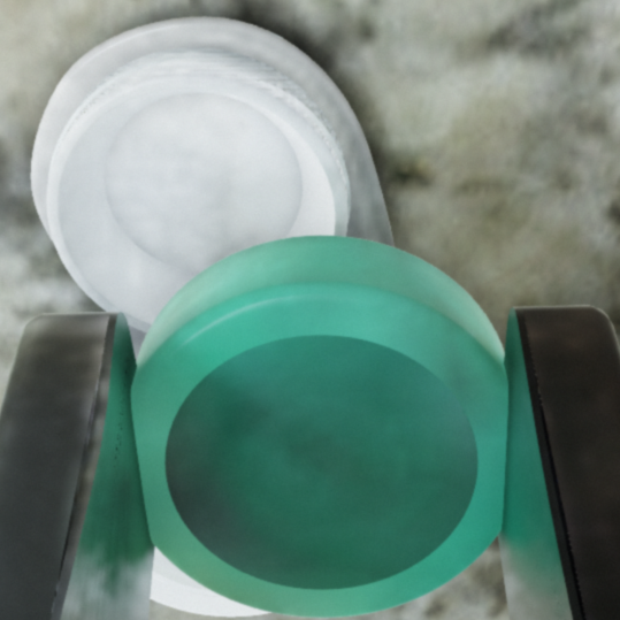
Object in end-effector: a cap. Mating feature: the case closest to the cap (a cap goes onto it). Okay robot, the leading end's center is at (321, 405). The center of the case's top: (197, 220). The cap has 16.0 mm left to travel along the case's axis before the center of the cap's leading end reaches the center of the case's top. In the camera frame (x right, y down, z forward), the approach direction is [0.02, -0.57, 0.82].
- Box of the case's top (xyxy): [44, 75, 348, 345]
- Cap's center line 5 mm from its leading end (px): (321, 439)
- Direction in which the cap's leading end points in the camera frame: [0.01, -0.51, 0.86]
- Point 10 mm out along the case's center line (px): (186, 278)
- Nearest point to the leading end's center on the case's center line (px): (178, 317)
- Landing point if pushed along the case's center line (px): (322, 301)

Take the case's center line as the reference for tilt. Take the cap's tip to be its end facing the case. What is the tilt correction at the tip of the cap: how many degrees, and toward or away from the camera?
4° toward the camera

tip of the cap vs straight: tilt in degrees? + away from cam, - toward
+4°

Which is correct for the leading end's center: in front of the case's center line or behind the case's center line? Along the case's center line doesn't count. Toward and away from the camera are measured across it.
Behind

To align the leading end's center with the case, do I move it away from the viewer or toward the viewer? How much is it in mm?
Toward, 7 mm

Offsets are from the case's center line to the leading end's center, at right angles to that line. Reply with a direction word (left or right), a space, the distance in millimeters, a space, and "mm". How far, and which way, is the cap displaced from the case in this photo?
right 12 mm

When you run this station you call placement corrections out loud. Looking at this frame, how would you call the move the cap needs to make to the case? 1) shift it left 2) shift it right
1
